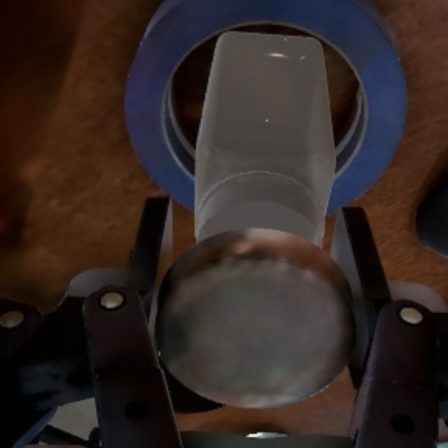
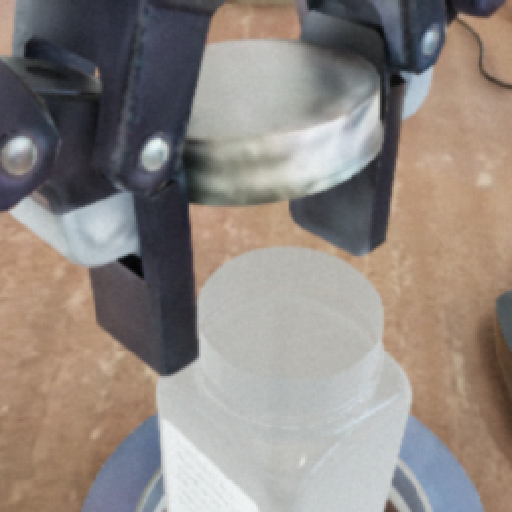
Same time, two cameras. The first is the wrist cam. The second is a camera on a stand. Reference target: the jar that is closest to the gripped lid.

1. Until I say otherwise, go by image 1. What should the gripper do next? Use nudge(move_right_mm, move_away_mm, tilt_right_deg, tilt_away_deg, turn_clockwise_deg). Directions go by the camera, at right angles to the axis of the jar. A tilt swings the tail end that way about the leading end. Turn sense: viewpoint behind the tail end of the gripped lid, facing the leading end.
nudge(0.4, 11.3, -1, 9, 0)
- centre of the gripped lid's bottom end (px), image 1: (254, 310)
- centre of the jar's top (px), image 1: (258, 252)
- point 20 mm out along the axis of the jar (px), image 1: (256, 303)
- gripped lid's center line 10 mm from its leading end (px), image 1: (253, 339)
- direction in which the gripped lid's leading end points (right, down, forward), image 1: [0.06, -0.56, 0.83]
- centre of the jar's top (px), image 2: (291, 307)
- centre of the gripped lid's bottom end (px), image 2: (250, 141)
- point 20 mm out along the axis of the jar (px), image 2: (297, 225)
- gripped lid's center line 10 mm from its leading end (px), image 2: (245, 85)
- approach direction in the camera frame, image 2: [-0.05, 0.74, 0.67]
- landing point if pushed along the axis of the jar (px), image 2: (247, 280)
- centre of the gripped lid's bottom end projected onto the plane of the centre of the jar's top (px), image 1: (258, 221)
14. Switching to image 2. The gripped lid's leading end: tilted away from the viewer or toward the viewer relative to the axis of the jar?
toward
